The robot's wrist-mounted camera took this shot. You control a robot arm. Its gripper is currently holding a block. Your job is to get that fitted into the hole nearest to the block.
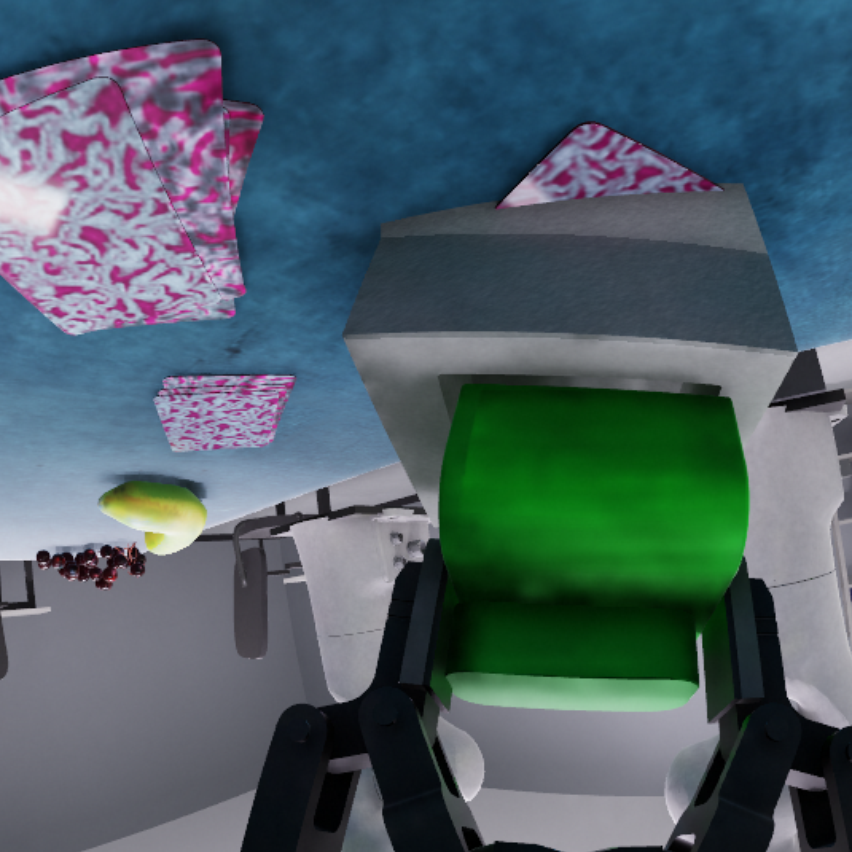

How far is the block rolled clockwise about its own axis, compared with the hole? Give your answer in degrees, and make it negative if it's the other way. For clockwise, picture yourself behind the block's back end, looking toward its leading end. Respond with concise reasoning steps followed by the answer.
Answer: Across its leading end, its midline runs from (476, 471) to (704, 482)
Matched to the hole, that would run from (476, 470) to (703, 482)
So it's rolled about 1° counterclockwise
So: -1
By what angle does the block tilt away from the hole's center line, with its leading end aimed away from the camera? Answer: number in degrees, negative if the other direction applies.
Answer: 11
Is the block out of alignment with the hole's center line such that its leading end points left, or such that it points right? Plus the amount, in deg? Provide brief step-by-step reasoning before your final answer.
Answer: Leading end at (590, 476)
50 mm back along its center line: (587, 658)
If it were straight, that would be at (589, 668)
The difference has a component of 3.0 px left
At about 4.49 px/mm, that's 3.0 / 4.49 = 0.7 mm
Its back end leans asin(0.7 / 50) = 1° that way, so its leading end points right
So: Right, 1 deg
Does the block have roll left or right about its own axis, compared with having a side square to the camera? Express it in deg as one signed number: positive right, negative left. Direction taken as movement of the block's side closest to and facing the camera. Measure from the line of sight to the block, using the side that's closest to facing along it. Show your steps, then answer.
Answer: Across its leading end, its midline runs from (476, 471) to (704, 482)
Square to the camera, that would run from (476, 474) to (704, 479)
So it's rolled about 2° right
So: 2
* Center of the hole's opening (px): (575, 453)
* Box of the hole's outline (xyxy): [436, 373, 722, 507]
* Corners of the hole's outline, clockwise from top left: (436, 373), (722, 385), (668, 507), (474, 501)
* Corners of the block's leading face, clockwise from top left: (461, 382), (732, 395), (682, 543), (488, 535)
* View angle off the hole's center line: 59 deg
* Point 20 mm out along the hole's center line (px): (573, 521)
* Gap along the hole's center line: 7.4 mm
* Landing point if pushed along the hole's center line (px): (591, 452)
